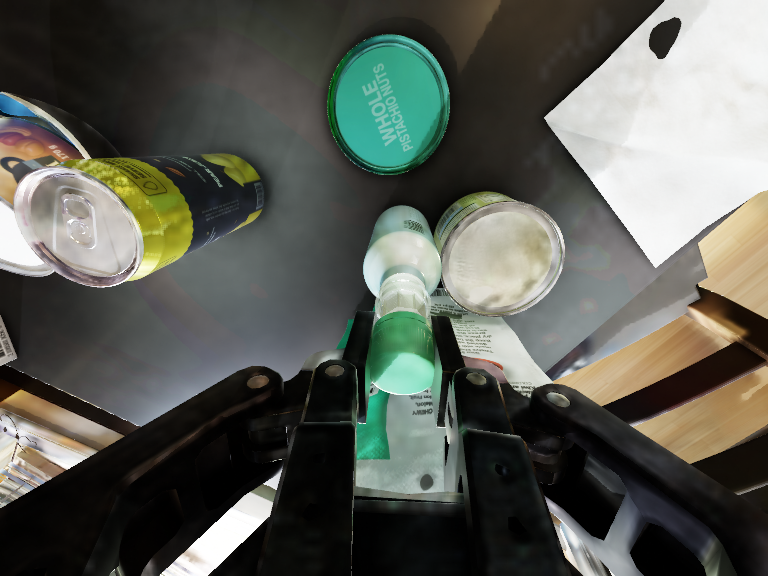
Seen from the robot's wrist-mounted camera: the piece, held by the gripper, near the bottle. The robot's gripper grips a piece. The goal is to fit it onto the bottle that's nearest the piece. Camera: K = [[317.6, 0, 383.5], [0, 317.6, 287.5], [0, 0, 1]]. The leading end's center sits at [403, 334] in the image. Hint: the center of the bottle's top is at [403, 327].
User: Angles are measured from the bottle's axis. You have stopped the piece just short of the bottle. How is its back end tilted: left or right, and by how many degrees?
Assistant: Left, 2°
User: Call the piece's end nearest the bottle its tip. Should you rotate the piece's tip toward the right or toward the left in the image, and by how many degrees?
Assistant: Toward the left, 2°
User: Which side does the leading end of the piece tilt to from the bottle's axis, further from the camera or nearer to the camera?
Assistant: Nearer
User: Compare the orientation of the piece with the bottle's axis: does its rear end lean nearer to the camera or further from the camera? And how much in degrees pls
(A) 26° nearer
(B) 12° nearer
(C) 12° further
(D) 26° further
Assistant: C
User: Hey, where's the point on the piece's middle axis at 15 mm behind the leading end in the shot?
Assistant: [402, 364]
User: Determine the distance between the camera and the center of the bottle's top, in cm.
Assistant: 13.4 cm
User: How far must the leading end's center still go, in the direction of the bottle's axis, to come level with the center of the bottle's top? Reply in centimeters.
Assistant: 0.77 cm
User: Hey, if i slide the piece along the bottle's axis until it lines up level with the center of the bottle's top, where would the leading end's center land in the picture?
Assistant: [403, 324]
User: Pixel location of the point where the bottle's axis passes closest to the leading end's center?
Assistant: [403, 337]
